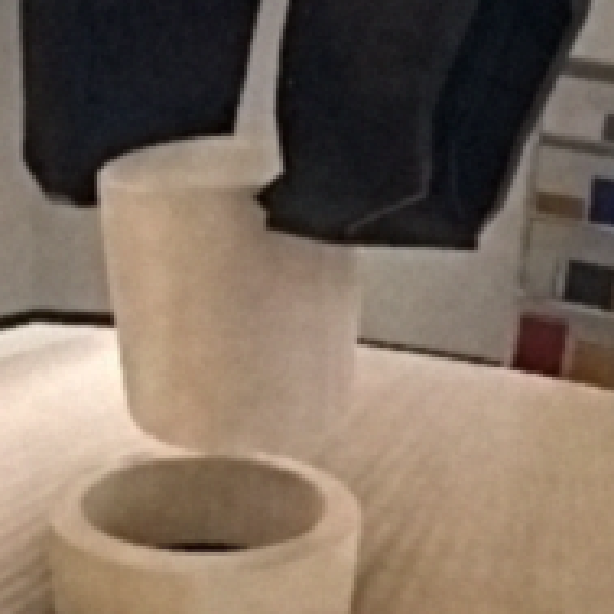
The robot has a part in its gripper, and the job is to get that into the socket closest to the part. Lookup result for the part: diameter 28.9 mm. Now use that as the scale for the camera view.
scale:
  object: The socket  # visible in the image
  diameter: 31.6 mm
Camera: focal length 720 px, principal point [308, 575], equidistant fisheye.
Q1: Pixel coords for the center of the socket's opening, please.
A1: [203, 495]
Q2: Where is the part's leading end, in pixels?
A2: [240, 390]
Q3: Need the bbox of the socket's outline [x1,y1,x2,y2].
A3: [81, 455, 326, 549]
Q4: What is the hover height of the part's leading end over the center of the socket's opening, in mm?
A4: 13.4 mm
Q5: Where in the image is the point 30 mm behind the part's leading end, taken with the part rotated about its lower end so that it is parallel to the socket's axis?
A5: [254, 153]
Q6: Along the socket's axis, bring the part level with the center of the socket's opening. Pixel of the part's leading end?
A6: [236, 487]
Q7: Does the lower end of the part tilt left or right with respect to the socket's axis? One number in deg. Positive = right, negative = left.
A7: +5
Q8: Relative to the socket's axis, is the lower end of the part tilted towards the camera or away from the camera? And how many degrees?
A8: away, 17°
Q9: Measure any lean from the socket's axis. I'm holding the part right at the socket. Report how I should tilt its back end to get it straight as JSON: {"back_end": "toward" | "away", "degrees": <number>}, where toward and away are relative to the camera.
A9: {"back_end": "away", "degrees": 17}
